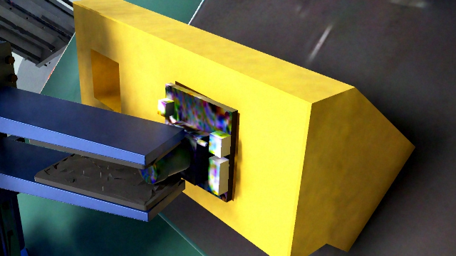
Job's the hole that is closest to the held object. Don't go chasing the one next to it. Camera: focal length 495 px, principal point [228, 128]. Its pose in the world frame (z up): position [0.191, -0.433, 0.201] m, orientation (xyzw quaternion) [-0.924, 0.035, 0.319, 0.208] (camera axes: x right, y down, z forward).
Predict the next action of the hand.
Tilt the held object's back end 4° to the far side, pivoting on its leading end. Turn it 2° clockwise, as seen from its back end. Move the held object 0.5 mm toward the bottom of the picture. Then push it straight in.
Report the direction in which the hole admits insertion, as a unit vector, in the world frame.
[0.28, 0.55, -0.79]
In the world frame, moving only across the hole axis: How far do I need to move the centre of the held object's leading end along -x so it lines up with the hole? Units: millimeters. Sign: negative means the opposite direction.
0.1
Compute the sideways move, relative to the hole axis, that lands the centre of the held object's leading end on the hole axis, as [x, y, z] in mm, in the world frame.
[-0.1, -0.4, -0.3]
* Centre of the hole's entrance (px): [204, 140]
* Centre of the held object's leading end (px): [200, 140]
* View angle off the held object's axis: 52°
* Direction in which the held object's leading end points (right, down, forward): [0.70, -0.25, 0.66]
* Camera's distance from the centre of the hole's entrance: 19.8 cm
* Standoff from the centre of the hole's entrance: 1.7 mm
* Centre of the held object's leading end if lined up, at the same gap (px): [200, 141]
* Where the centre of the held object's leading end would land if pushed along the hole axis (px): [204, 138]
